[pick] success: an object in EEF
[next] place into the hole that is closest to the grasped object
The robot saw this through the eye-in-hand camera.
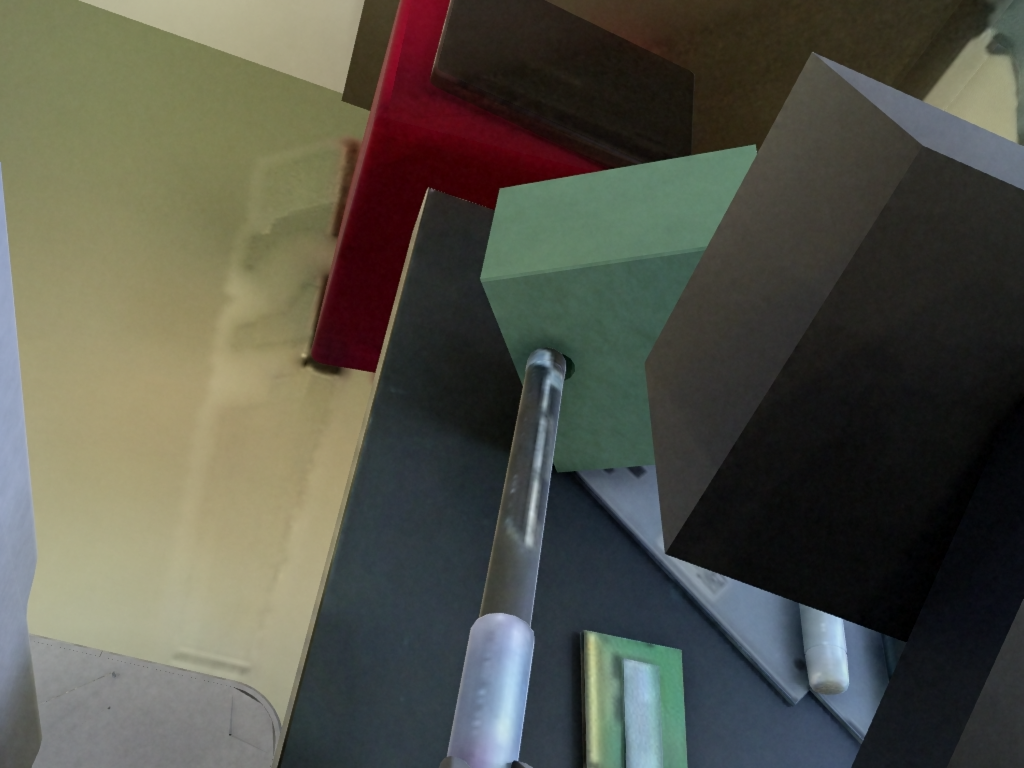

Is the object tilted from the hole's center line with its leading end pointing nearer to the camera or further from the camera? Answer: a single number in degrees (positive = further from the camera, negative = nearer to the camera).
+10

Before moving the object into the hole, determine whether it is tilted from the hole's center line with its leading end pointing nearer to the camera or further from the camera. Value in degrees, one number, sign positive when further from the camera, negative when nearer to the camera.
+10

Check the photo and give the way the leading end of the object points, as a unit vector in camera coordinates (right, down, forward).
[0.12, -0.60, 0.79]

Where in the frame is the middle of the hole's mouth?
(553, 367)

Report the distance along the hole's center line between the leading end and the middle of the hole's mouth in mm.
3.4 mm

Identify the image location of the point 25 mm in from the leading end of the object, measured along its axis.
(538, 416)

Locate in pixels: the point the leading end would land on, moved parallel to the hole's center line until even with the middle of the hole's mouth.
(548, 353)

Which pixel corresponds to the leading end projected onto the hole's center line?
(552, 375)

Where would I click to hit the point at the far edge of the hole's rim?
(551, 382)

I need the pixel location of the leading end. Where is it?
(547, 362)

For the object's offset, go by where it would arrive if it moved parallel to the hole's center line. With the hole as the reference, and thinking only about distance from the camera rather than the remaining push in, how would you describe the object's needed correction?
Further from the camera

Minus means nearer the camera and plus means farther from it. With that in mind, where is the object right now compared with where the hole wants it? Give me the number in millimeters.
-5.4 mm

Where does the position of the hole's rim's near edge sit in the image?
(555, 351)

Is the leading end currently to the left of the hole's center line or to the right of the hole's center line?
left

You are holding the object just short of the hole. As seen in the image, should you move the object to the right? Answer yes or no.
Yes
